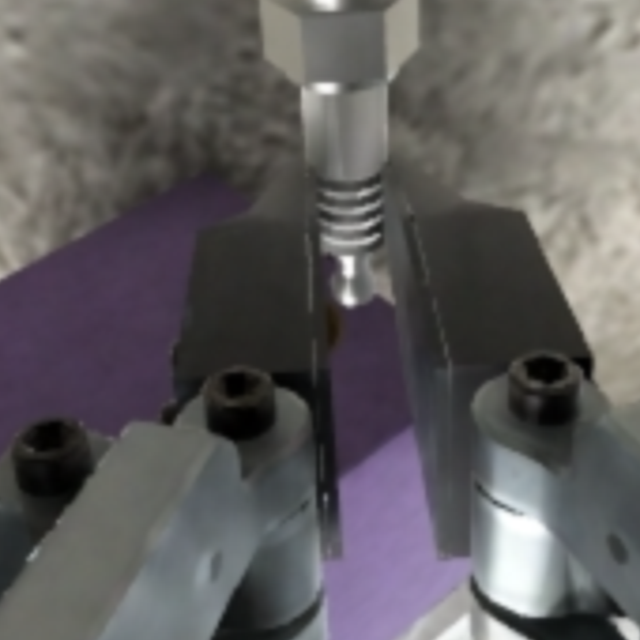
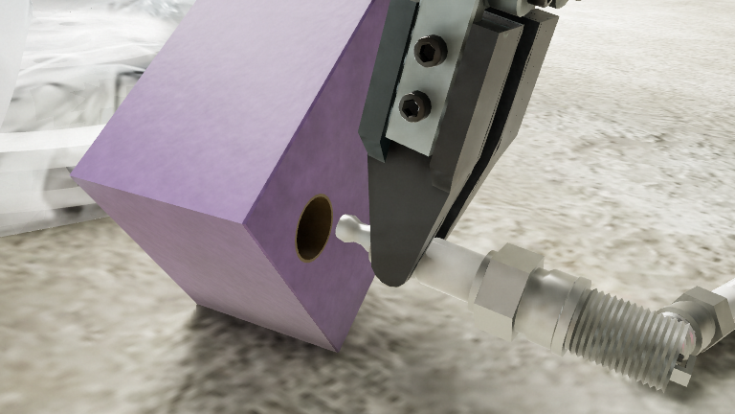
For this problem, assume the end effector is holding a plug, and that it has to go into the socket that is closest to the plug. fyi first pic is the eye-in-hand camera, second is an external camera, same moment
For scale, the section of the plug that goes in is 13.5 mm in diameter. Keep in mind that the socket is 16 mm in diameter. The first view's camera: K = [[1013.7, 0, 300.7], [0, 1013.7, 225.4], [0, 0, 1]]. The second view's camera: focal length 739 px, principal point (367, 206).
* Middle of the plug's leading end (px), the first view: (354, 293)
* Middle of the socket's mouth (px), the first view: (287, 329)
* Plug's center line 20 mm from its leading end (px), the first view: (347, 168)
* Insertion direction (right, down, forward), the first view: [0.09, 0.77, 0.63]
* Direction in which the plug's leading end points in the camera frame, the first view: [0.07, 0.83, 0.55]
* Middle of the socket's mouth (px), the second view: (314, 228)
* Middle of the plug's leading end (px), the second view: (342, 225)
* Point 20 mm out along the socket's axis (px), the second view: (386, 247)
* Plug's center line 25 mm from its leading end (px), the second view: (442, 265)
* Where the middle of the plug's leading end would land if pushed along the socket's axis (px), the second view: (291, 212)
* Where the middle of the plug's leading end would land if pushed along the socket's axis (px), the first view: (359, 361)
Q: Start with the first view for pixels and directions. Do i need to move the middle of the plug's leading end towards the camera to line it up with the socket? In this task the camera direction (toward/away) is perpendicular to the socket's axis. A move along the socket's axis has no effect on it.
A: No
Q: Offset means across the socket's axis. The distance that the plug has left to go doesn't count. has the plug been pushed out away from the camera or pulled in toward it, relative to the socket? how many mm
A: pulled in toward the camera, 8.2 mm
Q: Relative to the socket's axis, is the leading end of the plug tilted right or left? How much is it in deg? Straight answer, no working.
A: 2° left
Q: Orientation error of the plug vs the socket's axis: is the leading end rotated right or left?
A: Left
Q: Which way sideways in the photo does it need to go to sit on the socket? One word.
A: left
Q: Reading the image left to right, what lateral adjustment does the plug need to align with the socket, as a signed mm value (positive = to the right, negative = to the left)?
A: -10.2 mm
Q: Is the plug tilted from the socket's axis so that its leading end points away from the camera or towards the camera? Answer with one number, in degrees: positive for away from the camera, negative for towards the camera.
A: -6
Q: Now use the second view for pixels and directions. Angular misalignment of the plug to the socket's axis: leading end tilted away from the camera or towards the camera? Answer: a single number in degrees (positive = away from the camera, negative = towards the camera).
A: -2
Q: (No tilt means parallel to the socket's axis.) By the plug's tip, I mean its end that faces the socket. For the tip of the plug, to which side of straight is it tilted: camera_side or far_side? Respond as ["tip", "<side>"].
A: ["tip", "camera_side"]
